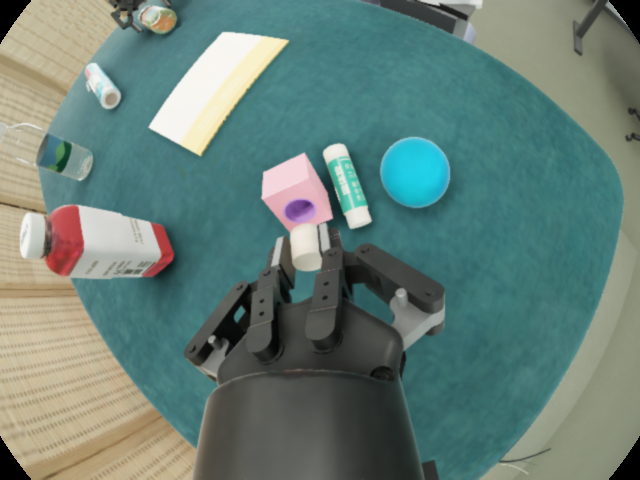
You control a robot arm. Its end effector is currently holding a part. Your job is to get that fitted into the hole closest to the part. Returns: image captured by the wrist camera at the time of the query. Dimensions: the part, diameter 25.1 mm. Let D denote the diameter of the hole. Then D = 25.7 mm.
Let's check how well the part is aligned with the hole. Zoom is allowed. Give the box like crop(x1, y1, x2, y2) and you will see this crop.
crop(260, 170, 360, 270)
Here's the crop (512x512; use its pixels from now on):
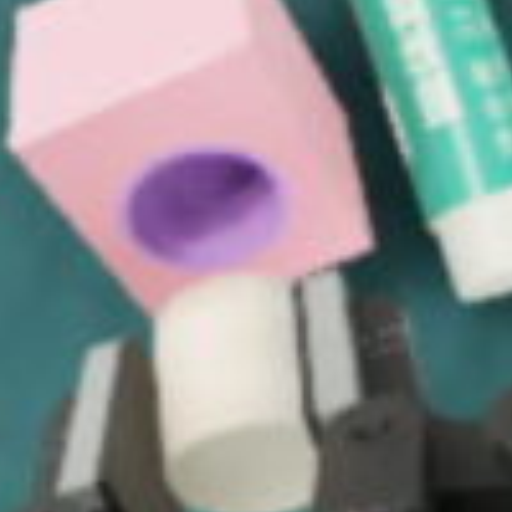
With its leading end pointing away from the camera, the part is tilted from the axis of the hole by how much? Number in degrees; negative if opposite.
-2
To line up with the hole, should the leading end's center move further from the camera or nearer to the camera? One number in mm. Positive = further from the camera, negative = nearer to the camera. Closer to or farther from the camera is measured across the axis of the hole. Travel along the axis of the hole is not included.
4
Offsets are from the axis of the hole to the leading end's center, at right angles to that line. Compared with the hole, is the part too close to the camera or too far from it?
Too close
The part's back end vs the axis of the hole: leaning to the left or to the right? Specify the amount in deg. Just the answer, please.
0 deg
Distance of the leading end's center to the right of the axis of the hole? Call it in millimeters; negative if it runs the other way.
3
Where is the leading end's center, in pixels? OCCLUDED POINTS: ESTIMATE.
x=238, y=328
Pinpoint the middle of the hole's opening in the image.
x=204, y=210
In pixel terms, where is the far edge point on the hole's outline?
x=211, y=263
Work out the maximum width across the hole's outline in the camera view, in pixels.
154 px
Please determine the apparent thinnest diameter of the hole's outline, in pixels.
111 px
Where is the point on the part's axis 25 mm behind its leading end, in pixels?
x=255, y=468
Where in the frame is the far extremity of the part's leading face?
x=243, y=379
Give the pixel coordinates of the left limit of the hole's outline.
x=128, y=219
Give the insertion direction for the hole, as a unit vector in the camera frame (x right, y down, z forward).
[-0.13, -0.76, 0.64]
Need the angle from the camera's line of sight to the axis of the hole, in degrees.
43 deg
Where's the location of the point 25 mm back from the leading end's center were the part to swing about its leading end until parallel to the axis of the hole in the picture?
x=255, y=464
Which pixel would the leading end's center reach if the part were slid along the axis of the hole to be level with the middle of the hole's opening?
x=221, y=191
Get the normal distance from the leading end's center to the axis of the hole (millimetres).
5 mm
